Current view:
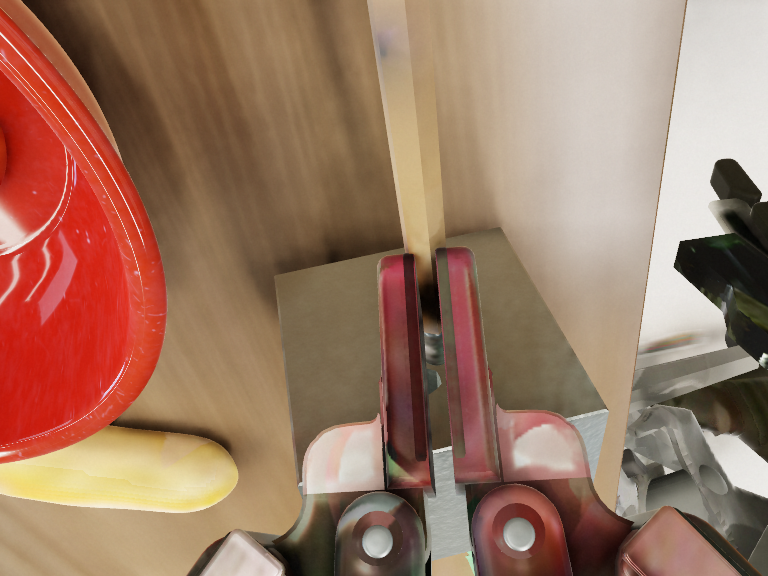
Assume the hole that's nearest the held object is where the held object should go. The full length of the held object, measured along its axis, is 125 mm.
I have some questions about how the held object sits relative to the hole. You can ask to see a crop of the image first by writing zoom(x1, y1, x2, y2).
zoom(330, 230, 560, 460)
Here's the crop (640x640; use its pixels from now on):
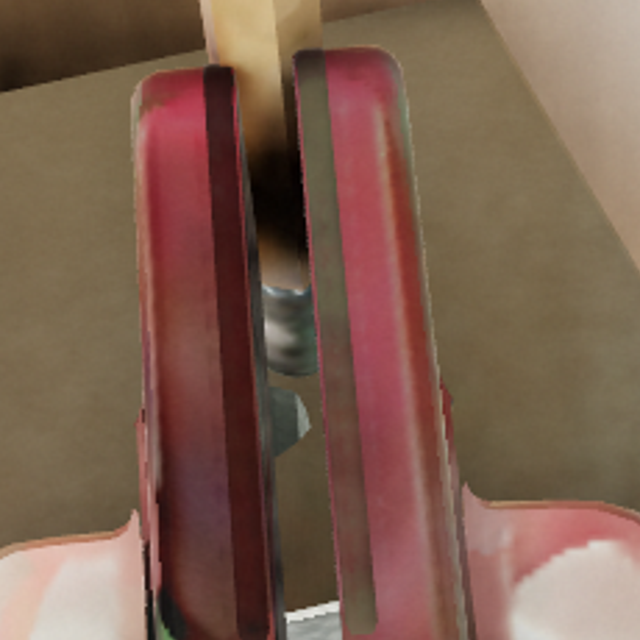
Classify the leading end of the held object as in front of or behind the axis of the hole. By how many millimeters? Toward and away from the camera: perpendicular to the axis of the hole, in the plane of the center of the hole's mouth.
2 mm in front
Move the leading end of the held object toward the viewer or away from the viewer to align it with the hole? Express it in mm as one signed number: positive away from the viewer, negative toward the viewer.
2
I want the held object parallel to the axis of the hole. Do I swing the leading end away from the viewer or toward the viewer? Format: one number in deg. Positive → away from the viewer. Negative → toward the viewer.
-10
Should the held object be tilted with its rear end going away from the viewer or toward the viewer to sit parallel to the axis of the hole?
away
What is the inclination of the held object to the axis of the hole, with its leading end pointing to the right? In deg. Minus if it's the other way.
1
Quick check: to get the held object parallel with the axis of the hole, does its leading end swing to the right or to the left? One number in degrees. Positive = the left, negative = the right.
1
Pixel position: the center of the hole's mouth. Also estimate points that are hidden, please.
(262, 420)
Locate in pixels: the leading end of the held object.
(297, 343)
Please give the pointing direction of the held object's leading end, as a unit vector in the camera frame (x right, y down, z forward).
[0.12, 0.60, 0.79]
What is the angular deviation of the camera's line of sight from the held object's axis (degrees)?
31
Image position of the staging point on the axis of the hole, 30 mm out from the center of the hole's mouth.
(234, 153)
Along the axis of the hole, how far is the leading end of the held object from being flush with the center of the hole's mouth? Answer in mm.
12 mm
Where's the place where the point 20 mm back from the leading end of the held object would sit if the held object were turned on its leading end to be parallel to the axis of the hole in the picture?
(282, 153)
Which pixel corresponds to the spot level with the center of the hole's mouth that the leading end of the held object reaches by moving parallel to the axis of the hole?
(304, 437)
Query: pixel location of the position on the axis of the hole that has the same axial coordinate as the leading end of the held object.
(252, 326)
